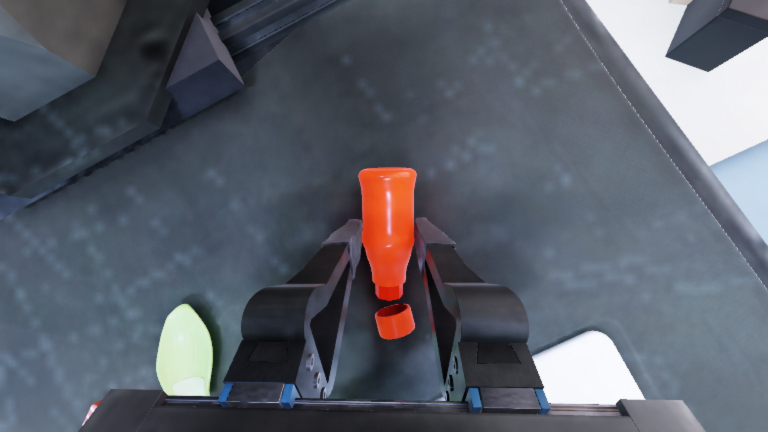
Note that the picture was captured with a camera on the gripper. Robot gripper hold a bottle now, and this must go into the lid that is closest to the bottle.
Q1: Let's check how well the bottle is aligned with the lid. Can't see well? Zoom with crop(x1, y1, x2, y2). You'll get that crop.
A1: crop(300, 210, 440, 350)
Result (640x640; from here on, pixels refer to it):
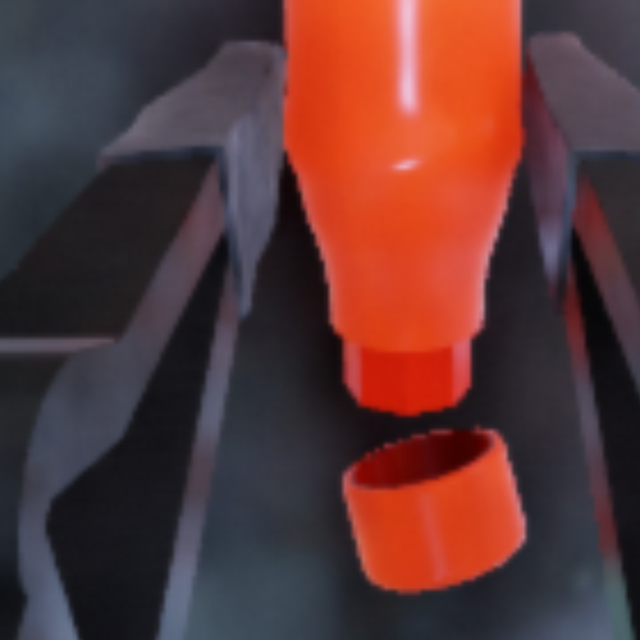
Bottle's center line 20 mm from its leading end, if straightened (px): (368, 230)
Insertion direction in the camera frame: [0.25, 0.97, -0.02]
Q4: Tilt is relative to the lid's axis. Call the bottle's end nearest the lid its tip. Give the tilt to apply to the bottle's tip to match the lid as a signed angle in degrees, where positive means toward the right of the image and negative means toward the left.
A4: +12°
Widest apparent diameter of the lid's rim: 141 px
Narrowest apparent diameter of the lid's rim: 43 px
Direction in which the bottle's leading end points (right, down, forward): [0.02, 0.97, 0.22]
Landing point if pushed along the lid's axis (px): (423, 443)
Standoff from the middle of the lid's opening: 7.8 mm
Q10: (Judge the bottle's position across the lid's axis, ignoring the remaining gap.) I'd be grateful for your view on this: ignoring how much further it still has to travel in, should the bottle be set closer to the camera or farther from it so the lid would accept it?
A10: closer
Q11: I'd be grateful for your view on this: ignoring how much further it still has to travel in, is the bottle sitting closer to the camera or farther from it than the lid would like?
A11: farther
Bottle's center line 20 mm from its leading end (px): (406, 235)
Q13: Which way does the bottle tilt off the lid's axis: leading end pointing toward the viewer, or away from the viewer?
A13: Away
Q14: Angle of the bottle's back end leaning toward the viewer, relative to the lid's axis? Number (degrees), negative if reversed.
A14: 15
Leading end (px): (408, 383)
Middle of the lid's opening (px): (421, 458)
